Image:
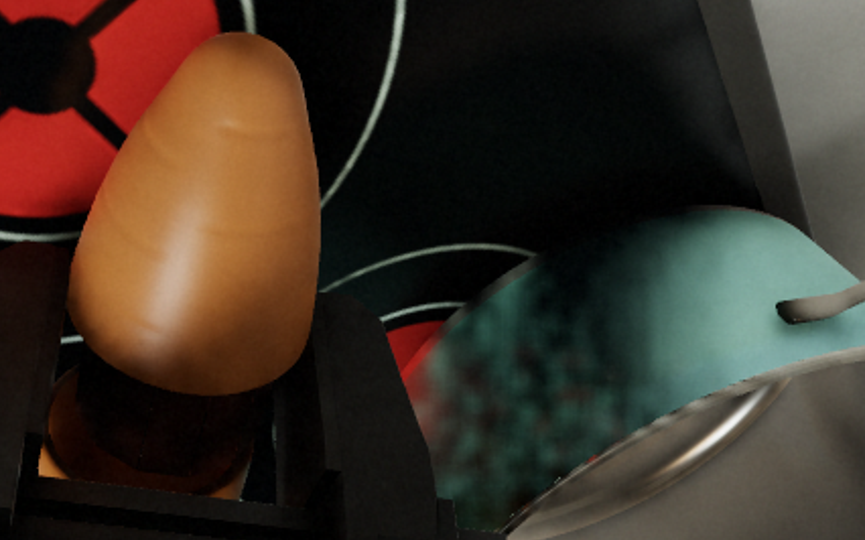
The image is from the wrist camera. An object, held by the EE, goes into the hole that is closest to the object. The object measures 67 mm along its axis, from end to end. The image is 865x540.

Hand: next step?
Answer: Swing the object's rear end 5° left, pivoting on its leading end. Move the object 3 mm left and 2 mm to the near side. Then guide it straight in.
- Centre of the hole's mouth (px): (147, 421)
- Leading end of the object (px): (167, 404)
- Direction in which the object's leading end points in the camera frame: [-0.23, 0.70, 0.67]
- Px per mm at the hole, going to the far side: 4.3
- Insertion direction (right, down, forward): [-0.14, 0.72, 0.68]
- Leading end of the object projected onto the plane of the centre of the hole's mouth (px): (166, 415)
